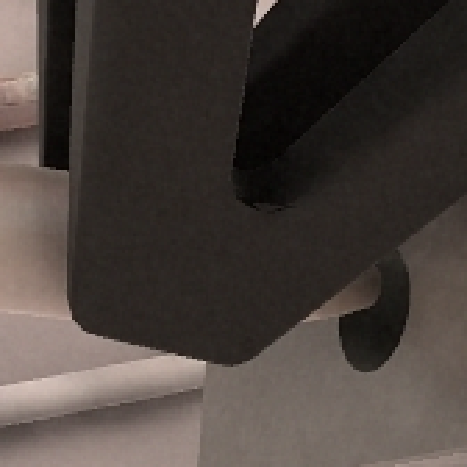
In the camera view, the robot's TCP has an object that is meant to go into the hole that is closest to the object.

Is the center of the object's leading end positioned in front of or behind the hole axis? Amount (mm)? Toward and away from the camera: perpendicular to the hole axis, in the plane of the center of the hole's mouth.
In front, 0.5 mm
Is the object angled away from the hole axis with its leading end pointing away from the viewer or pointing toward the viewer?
Toward
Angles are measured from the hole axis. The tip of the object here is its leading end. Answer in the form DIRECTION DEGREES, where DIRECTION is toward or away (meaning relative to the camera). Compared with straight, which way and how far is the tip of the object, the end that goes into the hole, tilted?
toward 2
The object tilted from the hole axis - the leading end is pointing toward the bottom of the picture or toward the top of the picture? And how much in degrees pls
Up, 4 degrees
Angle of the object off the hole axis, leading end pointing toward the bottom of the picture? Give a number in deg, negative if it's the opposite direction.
-4
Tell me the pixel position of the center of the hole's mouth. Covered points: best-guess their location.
(373, 307)
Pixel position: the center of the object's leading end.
(370, 285)
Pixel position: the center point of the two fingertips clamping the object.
(134, 299)
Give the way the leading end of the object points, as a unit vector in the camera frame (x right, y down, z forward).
[0.90, 0.16, 0.41]
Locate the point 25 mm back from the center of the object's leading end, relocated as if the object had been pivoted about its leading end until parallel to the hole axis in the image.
(90, 226)
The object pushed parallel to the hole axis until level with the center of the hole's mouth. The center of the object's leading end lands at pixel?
(380, 287)
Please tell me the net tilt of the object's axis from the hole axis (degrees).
4 degrees
